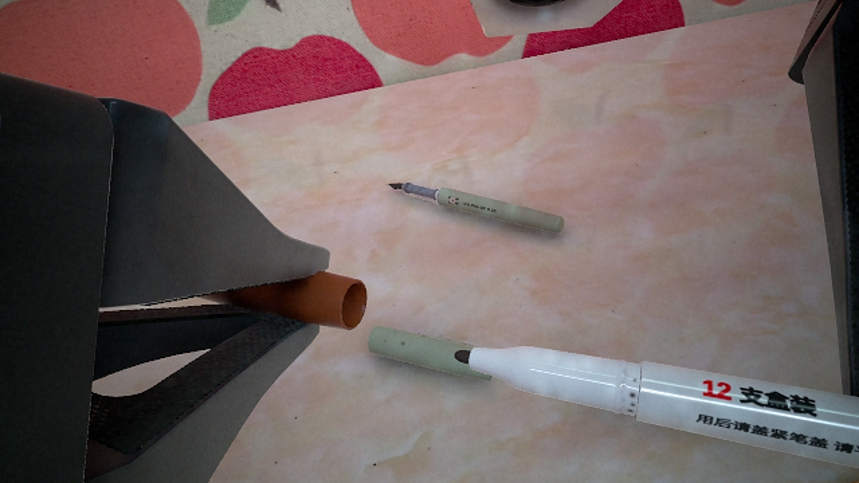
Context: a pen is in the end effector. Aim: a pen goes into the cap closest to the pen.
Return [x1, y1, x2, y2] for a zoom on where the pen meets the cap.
[280, 103, 660, 483]
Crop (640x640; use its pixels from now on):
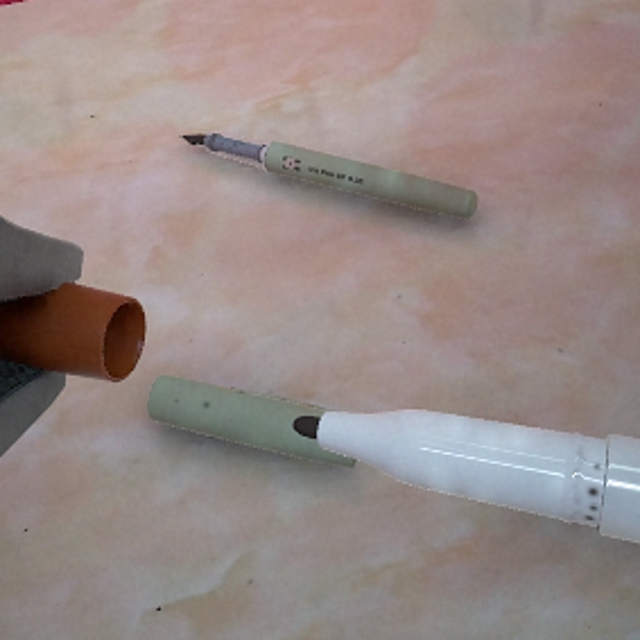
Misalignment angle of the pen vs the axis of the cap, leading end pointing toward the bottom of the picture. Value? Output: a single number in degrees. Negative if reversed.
2.0
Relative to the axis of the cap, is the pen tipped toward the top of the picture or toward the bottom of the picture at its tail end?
Up
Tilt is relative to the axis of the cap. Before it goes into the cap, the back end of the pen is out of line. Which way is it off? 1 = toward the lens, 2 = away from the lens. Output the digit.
2
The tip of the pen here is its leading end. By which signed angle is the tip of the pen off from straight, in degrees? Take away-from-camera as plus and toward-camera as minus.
-3.1°
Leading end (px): (292, 423)
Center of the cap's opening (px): (124, 340)
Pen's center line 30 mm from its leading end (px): (572, 477)
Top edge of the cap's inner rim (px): (133, 302)
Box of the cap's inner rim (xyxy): [103, 302, 144, 377]
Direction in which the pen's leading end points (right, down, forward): [-0.93, -0.11, 0.34]
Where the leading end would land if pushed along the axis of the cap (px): (117, 382)
